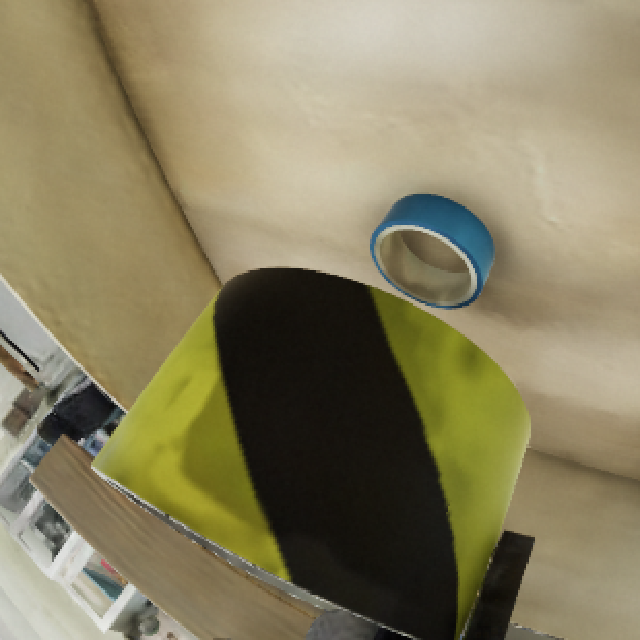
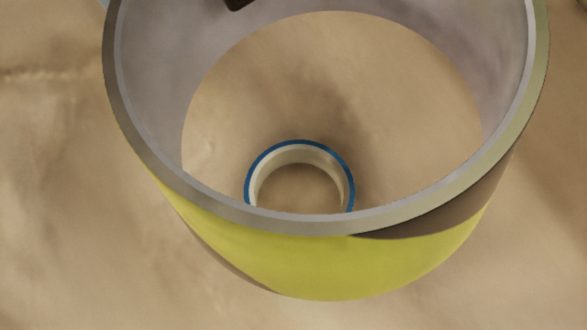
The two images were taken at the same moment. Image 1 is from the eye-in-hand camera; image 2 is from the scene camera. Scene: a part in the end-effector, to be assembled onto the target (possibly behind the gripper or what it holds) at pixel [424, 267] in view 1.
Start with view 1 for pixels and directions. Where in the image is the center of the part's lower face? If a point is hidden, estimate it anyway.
(361, 390)
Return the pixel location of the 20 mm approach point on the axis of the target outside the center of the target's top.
(392, 322)
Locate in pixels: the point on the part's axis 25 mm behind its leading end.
(317, 474)
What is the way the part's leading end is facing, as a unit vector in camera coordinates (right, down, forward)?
[0.40, -0.65, 0.64]
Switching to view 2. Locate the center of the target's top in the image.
(299, 190)
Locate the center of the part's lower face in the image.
(329, 136)
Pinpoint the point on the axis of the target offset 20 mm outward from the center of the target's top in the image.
(299, 169)
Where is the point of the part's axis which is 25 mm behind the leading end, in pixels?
(325, 90)
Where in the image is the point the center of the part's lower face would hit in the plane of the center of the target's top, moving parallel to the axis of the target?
(323, 181)
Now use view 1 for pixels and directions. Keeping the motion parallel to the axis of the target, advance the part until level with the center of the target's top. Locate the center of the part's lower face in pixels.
(422, 285)
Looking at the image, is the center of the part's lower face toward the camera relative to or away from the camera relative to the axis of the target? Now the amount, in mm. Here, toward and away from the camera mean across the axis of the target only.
8.0 mm away
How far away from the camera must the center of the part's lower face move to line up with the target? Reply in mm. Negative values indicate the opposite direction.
-8.0
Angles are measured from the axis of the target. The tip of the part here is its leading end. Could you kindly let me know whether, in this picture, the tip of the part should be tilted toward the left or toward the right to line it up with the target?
The tip should be tilted toward the right.
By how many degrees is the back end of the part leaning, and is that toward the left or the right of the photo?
3°, toward the right.
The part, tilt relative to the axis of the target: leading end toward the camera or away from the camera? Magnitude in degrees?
4 deg away
